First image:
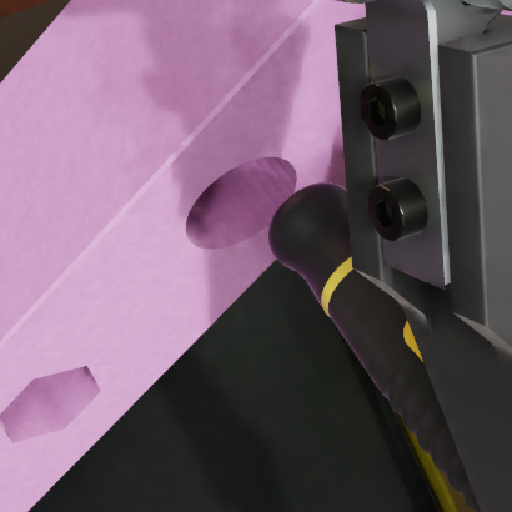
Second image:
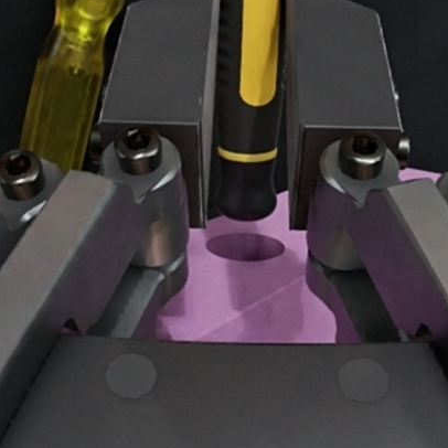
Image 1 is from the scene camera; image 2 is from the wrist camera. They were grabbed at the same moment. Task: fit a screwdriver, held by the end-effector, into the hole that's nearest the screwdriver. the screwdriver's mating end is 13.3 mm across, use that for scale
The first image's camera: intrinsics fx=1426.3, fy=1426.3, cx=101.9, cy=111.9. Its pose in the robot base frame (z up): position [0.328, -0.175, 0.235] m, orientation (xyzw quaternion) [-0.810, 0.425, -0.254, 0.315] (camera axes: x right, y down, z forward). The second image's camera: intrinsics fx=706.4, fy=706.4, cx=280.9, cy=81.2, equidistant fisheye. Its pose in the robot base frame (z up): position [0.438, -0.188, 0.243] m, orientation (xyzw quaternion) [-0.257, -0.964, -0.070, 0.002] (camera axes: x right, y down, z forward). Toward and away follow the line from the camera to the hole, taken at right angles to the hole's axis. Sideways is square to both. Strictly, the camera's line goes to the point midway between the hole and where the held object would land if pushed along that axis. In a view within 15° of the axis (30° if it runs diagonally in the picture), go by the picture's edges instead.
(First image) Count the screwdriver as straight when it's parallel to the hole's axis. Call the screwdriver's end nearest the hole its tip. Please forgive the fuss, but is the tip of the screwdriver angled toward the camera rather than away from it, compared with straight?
No
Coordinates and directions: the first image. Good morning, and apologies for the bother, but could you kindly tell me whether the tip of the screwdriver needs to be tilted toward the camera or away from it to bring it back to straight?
Toward
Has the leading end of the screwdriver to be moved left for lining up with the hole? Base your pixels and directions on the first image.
yes
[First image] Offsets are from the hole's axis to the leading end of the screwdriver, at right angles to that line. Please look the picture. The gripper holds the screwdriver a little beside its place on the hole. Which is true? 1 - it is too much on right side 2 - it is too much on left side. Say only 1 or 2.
1
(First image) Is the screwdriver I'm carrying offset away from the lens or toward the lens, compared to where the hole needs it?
It's offset toward the lens.
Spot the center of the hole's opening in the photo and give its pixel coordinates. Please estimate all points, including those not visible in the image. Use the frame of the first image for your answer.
[241, 204]
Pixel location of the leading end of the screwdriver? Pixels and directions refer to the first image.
[301, 211]
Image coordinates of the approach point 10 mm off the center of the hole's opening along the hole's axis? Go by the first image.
[278, 254]
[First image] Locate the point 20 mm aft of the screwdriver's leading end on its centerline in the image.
[390, 315]
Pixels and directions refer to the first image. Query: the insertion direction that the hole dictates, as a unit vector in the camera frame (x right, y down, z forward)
[-0.44, -0.66, 0.61]
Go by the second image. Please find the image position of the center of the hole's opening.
[245, 246]
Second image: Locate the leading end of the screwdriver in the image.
[245, 213]
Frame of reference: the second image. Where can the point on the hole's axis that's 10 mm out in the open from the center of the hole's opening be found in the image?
[247, 204]
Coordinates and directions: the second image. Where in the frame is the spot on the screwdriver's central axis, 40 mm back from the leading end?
[251, 23]
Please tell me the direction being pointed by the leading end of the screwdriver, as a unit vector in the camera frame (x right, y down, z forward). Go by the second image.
[-0.04, 0.98, 0.21]
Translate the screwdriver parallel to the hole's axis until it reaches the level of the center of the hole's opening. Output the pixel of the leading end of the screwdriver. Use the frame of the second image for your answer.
[243, 262]
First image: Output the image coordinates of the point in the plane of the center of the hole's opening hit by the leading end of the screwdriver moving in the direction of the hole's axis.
[258, 154]
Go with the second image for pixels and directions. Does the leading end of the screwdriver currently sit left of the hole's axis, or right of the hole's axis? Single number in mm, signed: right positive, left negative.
-0.3
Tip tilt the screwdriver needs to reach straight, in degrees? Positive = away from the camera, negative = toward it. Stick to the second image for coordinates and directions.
-5°
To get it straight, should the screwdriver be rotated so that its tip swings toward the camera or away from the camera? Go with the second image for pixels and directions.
Toward the camera
